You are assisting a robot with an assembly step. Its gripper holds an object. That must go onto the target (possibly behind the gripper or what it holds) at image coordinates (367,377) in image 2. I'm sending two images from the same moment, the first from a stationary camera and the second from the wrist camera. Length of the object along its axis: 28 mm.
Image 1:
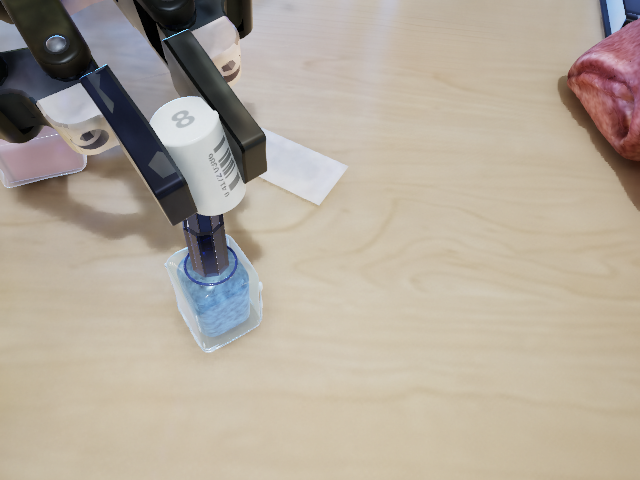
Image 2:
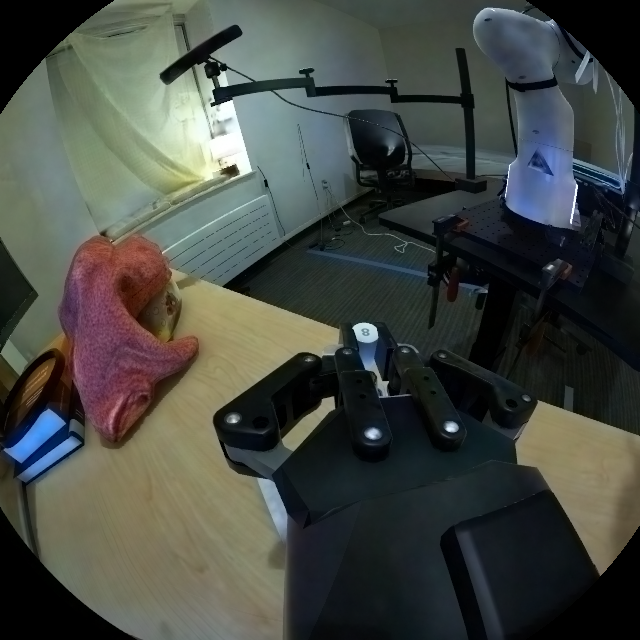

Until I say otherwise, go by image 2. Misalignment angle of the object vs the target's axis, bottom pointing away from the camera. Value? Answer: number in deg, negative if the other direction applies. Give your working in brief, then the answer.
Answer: If it were straight, the object would be seen about 40° from end-on
It's seen about 39° from end-on
Its rear end leans 40 - 39 = 1° closer to the camera, so its bottom points farther from the camera
Answer: +1
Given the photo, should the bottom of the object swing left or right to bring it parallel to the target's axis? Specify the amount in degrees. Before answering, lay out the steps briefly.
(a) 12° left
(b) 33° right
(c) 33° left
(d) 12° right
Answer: Bottom at [359, 360]
20 mm back along its center line: [364, 340]
If it were straight, that would be at [357, 340]
The difference has a component of 6.5 px right
At about 1.62 px/mm, that's 6.5 / 1.62 = 4.0 mm
Its rear end leans asin(4.0 / 20) = 12° that way, so its bottom points left
Answer: d
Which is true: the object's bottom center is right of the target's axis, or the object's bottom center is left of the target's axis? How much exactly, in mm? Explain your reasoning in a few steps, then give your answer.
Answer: Bottom at [359, 360], target at [367, 377]
Gap along the axis ≈ 15.0 mm
Pushed straight on, it lands at [361, 373]
Its miss has a component of 5.6 px left
Scale that way ≈ 1.41 px/mm
Offset = 5.6 / 1.41 = 4.0 mm
Answer: 4.0 mm left
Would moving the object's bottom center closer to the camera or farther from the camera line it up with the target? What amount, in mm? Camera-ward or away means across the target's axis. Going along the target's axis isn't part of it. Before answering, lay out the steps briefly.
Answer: Image 2: bottom at [359, 360], target at [367, 377]
Image 1: bottom at [216, 191], target at [203, 219]
Let g be the gap along the axis, d the offset away from image 2's camera, and s the offset to the right in image 2
s ≈ -4.0 mm
In image 2 it looks 12.1 mm out along the axis: 0.58 g + 0.81 d + 0.01 s = 12.1
In image 1 it looks 7.5 mm out along the axis: 0.65 g - 0.73 d - 0.22 s = 7.5
Solving: g = 15.0 mm, d = 4.3 mm
Answer: 4.3 mm closer
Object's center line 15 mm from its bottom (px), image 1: [199, 155]
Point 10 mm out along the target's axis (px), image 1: [199, 198]
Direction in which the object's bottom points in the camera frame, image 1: [0.10, 0.54, 0.84]
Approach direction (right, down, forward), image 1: [-0.09, 0.61, 0.79]
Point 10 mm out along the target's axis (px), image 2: [366, 369]
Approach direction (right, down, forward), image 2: [0.19, 0.74, 0.64]
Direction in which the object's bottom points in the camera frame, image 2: [-0.01, 0.73, 0.69]
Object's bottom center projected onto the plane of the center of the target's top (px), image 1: [220, 224]
